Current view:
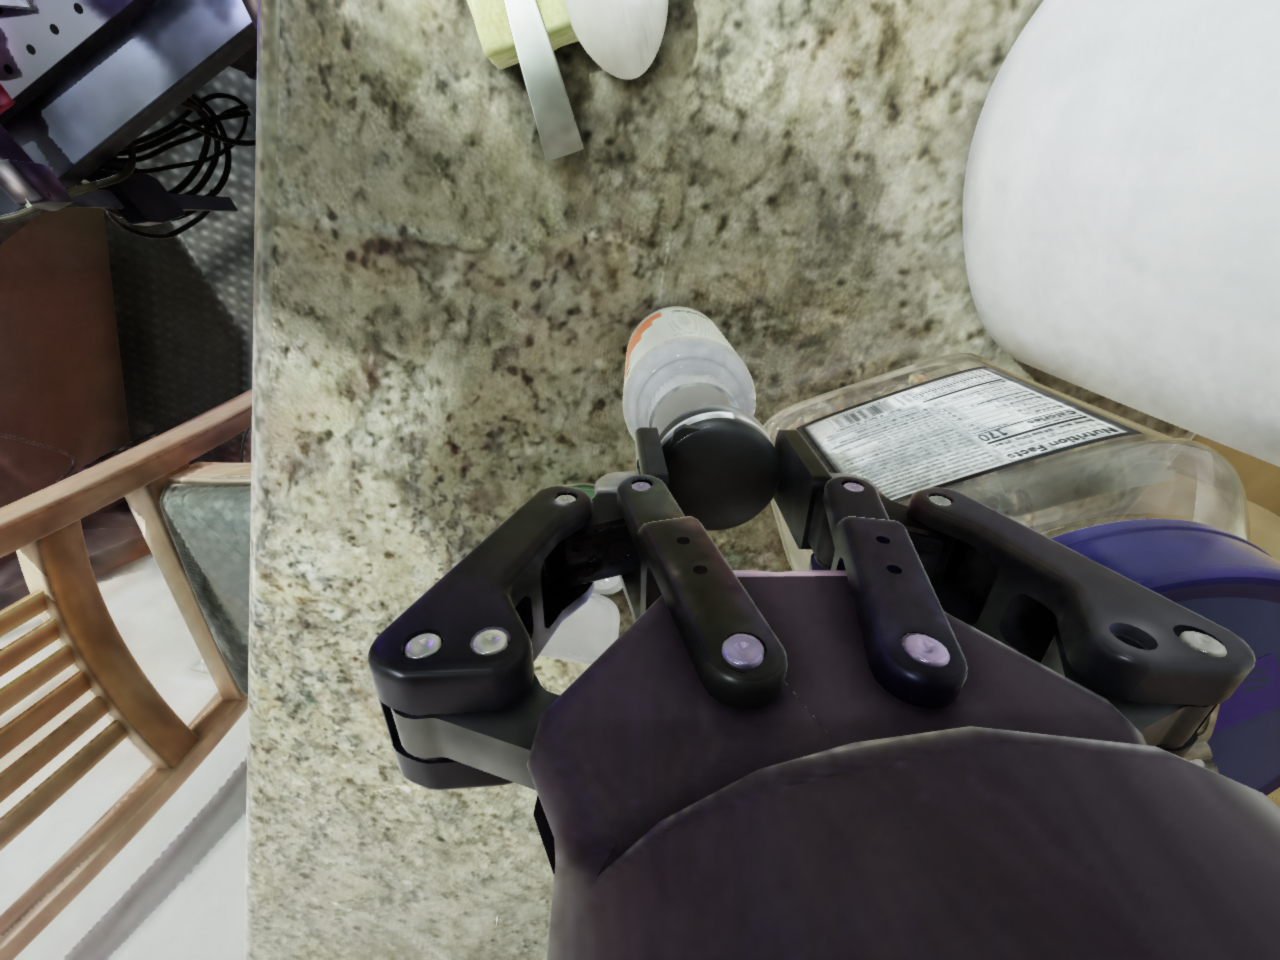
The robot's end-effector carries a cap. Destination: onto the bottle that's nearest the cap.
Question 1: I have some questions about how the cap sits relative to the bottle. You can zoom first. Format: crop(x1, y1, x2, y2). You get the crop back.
crop(580, 310, 840, 570)
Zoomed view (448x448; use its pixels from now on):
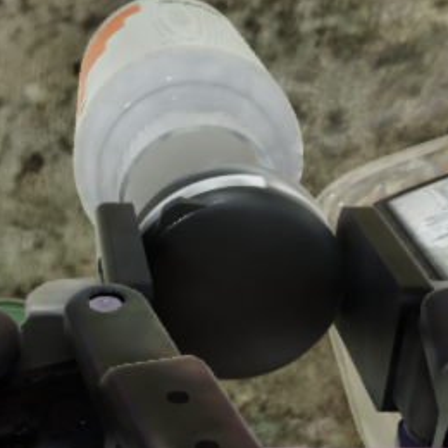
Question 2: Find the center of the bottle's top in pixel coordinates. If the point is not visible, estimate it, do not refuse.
(199, 204)
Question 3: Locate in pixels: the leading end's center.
(226, 257)
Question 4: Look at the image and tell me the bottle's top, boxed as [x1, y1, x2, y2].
[117, 124, 280, 277]
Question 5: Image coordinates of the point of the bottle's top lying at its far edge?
(220, 274)
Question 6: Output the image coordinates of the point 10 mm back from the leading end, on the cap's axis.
(233, 284)
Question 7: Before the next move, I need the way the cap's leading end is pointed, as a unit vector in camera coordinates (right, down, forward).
[-0.01, -0.52, 0.85]
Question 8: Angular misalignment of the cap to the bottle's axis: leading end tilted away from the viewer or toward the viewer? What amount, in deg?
5° toward
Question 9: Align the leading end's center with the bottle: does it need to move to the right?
No
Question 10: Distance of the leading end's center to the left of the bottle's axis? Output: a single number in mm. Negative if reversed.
-2
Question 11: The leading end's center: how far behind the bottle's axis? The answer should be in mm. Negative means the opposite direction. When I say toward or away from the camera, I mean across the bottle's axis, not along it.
+10
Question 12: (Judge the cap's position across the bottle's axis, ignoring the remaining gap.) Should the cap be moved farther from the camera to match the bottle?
No
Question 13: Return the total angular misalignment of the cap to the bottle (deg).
5
